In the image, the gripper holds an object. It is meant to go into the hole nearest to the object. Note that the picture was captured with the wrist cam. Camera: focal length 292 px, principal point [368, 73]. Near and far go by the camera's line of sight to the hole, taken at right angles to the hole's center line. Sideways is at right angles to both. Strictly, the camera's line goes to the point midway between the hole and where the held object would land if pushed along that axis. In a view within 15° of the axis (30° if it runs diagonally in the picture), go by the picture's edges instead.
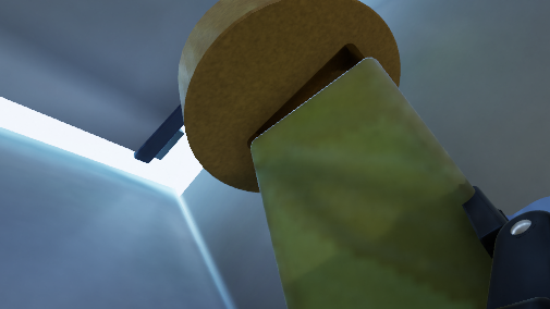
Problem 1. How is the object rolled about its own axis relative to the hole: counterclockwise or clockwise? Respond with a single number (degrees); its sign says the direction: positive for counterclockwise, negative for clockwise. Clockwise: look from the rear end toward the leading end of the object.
+0.1

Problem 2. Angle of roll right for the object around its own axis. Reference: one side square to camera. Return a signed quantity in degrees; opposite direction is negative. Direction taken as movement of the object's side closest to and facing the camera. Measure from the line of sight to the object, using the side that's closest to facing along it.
-16.6

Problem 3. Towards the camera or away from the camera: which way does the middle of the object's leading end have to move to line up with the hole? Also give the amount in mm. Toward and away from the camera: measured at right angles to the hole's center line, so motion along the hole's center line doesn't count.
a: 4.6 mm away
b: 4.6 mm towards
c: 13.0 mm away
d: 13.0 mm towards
a

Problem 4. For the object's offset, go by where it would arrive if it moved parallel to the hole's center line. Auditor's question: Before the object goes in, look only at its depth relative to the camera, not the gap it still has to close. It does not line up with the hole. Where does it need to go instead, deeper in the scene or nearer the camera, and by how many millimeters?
Deeper in the scene, 4.6 mm

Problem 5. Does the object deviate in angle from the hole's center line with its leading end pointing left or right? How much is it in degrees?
right, 11.4°

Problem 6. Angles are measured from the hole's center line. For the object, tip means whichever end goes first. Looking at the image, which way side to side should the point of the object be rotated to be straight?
Left

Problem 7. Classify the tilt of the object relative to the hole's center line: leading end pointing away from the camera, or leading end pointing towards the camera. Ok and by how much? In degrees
towards, 9.9°

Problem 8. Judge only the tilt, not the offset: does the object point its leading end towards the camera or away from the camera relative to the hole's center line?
towards

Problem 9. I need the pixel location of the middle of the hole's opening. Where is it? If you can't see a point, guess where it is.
[314, 104]

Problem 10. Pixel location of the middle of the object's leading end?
[320, 107]

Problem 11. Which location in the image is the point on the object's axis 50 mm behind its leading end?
[367, 206]

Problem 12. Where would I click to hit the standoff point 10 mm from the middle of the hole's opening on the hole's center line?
[322, 114]

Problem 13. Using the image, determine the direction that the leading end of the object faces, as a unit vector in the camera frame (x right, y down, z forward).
[-0.44, -0.63, 0.64]

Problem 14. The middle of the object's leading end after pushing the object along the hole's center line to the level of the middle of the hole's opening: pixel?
[311, 96]

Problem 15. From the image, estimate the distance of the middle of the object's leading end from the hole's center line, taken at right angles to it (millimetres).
4.8 mm
